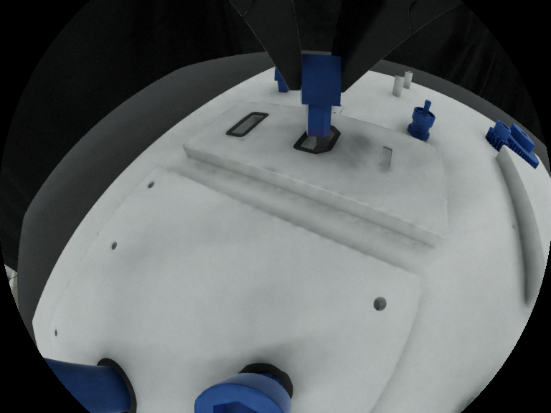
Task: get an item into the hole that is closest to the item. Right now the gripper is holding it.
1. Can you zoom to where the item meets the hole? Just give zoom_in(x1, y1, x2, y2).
zoom_in(230, 30, 410, 210)
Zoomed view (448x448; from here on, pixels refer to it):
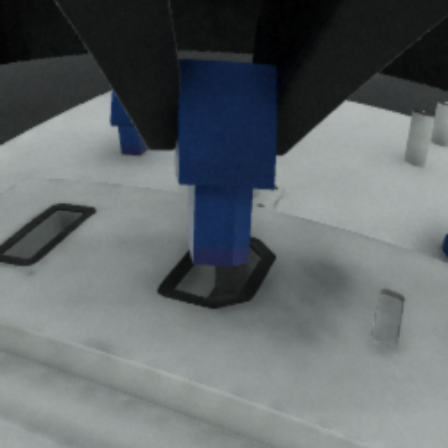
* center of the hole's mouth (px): (223, 266)
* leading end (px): (215, 251)
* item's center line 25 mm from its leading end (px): (218, 87)
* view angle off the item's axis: 76.9°
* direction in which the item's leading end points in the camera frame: [0.04, 0.81, 0.59]
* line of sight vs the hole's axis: 56.7°
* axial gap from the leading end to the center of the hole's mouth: 5.3 mm
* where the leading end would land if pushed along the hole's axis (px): (215, 279)
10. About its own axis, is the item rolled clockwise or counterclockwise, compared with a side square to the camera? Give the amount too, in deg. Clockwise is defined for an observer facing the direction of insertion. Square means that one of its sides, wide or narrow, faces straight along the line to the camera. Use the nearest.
counterclockwise, 6.1°
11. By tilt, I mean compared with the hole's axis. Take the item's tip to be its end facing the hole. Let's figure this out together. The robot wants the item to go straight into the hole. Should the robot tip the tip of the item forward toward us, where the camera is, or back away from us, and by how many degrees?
Back away from us, 18.6 degrees.
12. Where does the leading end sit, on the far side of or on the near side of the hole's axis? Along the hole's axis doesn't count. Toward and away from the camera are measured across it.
near side
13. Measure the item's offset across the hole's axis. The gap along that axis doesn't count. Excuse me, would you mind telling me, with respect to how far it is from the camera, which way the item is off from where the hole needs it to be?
Too near the camera
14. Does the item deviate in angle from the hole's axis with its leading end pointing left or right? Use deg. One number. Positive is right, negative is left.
-1.5
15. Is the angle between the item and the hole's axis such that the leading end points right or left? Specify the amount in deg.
left, 1.5°
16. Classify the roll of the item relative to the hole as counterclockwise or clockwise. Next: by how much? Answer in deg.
counterclockwise, 25.0°
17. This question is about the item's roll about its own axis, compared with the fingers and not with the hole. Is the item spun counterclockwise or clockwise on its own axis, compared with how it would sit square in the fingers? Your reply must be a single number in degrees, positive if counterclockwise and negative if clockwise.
-2.0
